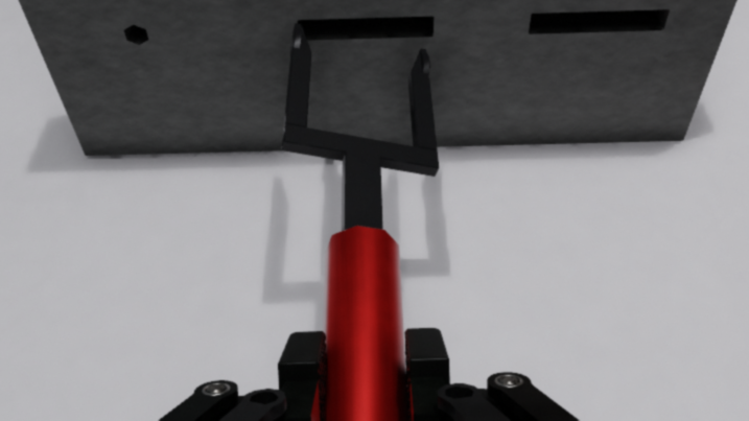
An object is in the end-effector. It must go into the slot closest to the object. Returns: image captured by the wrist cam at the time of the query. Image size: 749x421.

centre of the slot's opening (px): [365, 28]
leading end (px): [360, 40]
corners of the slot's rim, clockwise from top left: [297, 20], [434, 16], [433, 36], [299, 40]
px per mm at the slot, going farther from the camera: 2.4
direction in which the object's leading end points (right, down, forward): [-0.01, -0.69, 0.72]
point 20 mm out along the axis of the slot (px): [366, 67]
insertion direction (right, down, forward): [0.00, -0.70, 0.71]
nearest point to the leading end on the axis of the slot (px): [366, 40]
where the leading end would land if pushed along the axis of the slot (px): [360, 28]

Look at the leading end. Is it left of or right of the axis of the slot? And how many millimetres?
left, 1.8 mm

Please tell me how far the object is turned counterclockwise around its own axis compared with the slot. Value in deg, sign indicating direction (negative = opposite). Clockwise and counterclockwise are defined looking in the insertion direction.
-16.4

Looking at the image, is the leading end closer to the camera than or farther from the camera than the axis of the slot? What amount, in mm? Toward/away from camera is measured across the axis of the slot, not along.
closer, 0.1 mm

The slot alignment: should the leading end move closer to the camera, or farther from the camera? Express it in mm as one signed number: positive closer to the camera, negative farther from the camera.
-0.1

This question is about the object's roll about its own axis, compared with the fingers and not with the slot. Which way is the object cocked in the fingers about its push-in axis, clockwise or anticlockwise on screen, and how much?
clockwise, 17.2°

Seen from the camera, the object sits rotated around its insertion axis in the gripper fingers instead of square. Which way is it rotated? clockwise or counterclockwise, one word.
clockwise
